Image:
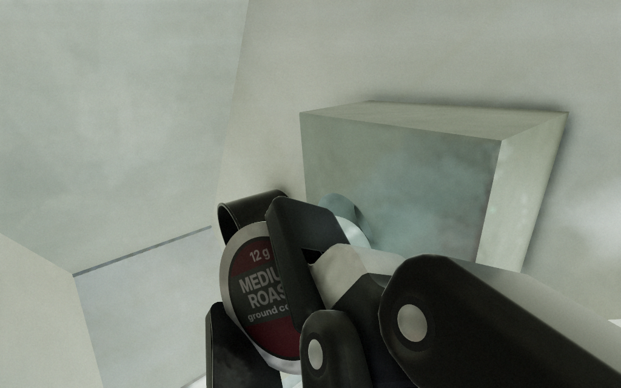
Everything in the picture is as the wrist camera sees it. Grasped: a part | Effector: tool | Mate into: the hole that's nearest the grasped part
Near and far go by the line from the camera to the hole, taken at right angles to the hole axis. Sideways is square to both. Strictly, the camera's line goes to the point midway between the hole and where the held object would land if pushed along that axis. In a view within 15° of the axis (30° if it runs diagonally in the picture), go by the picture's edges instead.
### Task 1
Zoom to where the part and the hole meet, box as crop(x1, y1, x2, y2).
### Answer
crop(200, 130, 450, 380)
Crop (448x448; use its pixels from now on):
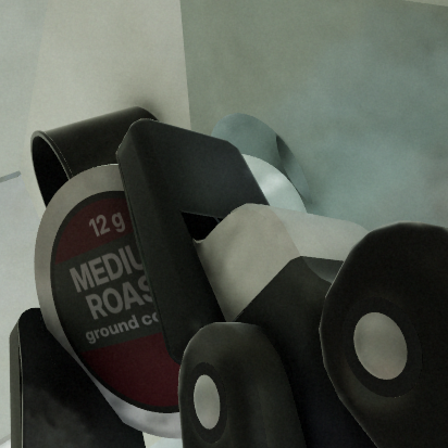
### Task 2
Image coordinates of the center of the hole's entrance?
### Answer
(255, 187)
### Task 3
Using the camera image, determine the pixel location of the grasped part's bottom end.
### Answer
(242, 222)
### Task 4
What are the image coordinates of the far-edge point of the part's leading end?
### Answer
(192, 248)
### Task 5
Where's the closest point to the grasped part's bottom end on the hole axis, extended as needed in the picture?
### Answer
(229, 200)
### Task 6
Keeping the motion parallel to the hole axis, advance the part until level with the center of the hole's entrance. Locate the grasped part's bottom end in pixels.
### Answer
(268, 208)
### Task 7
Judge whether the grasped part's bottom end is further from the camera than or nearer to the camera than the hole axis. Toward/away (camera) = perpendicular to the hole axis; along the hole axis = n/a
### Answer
nearer
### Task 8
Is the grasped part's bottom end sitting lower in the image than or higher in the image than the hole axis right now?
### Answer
lower
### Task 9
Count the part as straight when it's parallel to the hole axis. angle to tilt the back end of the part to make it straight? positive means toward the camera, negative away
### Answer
-28°
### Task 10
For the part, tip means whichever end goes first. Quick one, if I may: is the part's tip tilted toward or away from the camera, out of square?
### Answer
Away
